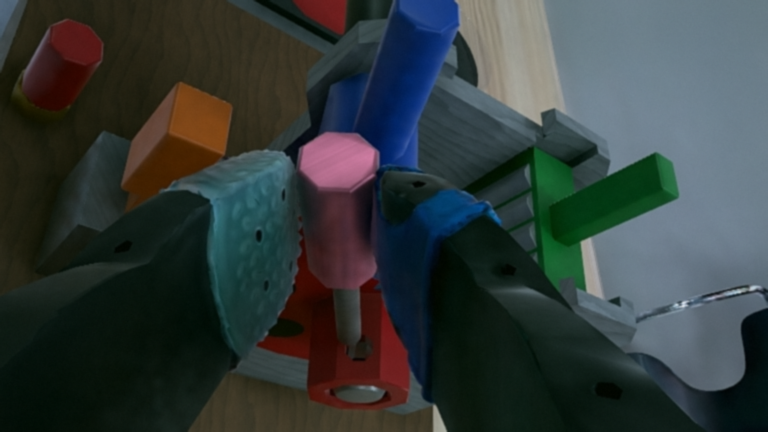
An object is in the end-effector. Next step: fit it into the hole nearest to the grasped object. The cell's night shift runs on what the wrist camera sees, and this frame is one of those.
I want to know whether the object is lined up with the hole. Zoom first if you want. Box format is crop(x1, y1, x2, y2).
crop(280, 240, 420, 380)
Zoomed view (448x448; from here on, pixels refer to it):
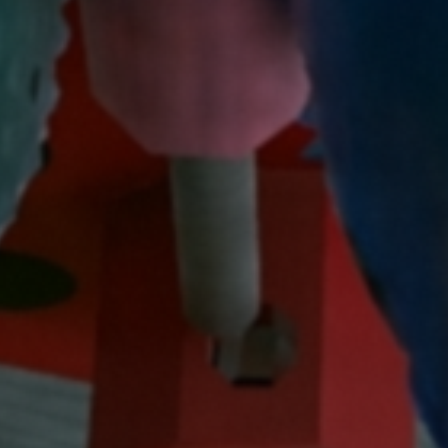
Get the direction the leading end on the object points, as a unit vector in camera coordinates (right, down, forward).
[-0.01, 0.59, 0.81]
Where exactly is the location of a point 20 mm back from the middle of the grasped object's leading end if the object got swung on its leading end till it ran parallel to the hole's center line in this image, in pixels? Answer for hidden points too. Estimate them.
(216, 192)
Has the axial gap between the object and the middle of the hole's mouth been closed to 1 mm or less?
Yes
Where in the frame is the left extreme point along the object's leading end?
(187, 318)
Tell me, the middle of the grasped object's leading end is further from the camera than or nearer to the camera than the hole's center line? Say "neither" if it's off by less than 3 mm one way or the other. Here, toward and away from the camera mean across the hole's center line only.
neither
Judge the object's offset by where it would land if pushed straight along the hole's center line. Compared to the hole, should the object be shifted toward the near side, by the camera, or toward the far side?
Toward the near side, 1.6 mm.
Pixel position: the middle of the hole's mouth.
(253, 344)
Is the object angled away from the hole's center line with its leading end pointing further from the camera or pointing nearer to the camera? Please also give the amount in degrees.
6° nearer
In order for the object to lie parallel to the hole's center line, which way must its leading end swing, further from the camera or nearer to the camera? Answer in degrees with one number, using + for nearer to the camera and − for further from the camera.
-6
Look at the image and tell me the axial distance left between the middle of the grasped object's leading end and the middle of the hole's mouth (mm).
0.9
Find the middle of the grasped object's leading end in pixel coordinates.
(222, 316)
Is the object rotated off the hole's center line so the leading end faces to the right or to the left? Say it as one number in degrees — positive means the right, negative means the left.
+1
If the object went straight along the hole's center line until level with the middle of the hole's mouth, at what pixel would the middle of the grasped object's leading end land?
(222, 321)
